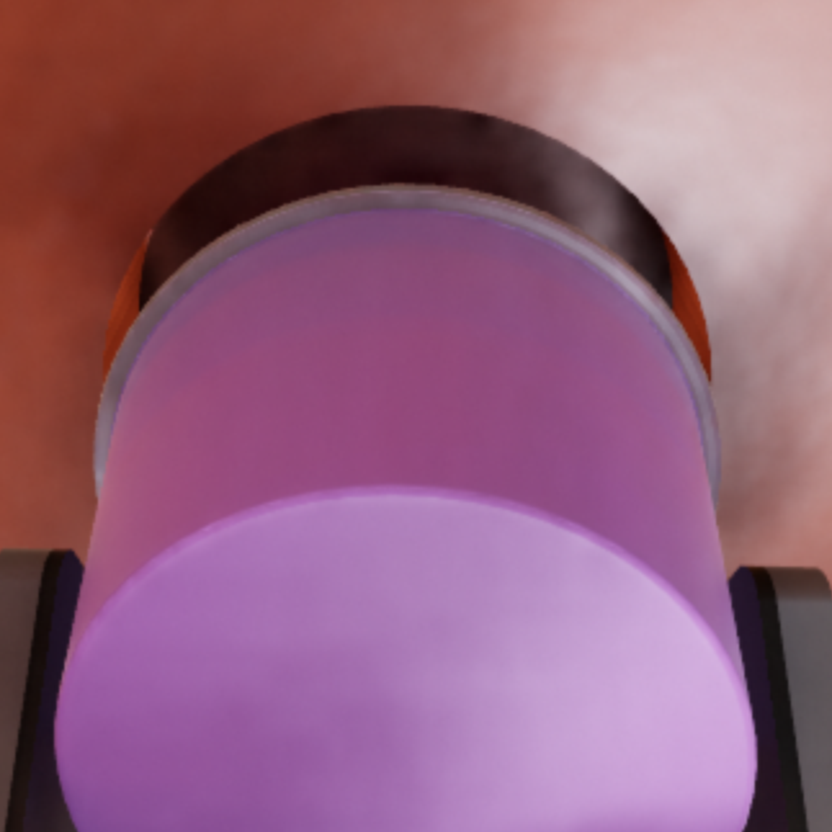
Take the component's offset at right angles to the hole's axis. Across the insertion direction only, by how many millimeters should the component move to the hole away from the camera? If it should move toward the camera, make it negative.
-4 mm
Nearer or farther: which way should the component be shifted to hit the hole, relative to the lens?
Nearer
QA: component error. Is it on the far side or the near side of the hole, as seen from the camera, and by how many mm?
Far side, 4 mm
